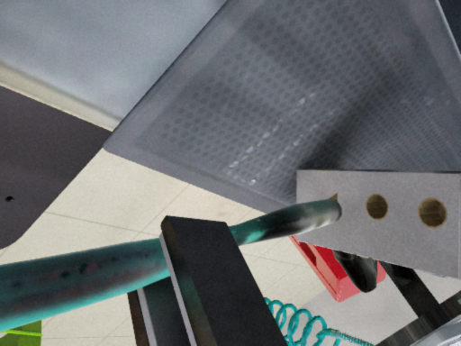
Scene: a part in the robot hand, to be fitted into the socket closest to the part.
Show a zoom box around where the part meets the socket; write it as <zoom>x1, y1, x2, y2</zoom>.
<zoom>260, 110, 430, 280</zoom>
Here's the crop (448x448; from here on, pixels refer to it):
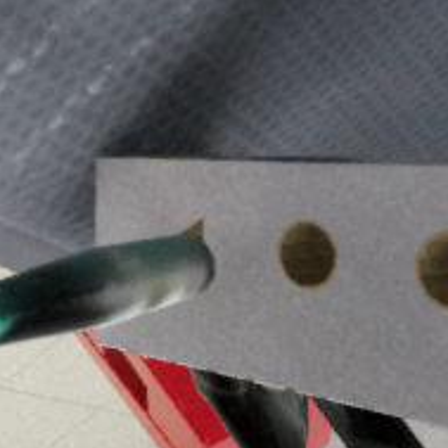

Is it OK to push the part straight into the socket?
No. Tilt the part's rear end 3.7° up in the image and 18.0° away from the camera, pivoting on its leading end. Then guide it straight in.

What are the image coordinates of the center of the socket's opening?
(306, 255)

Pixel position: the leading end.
(185, 265)

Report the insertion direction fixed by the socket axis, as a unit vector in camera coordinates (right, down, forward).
[0.85, -0.02, 0.53]

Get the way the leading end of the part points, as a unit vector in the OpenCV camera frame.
[0.63, -0.04, 0.77]

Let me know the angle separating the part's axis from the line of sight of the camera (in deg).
26.6

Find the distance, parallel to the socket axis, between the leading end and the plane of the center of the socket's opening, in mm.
32.0 mm

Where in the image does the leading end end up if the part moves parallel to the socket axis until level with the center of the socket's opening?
(307, 254)
